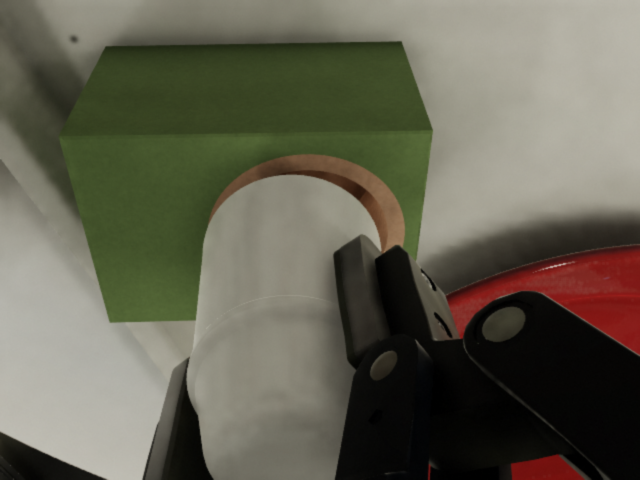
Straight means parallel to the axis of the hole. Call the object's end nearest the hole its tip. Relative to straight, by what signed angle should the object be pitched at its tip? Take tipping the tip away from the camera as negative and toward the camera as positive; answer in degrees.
+9°
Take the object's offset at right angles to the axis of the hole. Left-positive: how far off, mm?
4.0 mm
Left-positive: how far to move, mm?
-4.0 mm
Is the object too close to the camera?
Yes.
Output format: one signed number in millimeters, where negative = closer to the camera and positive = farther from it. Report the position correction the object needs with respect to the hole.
9.1
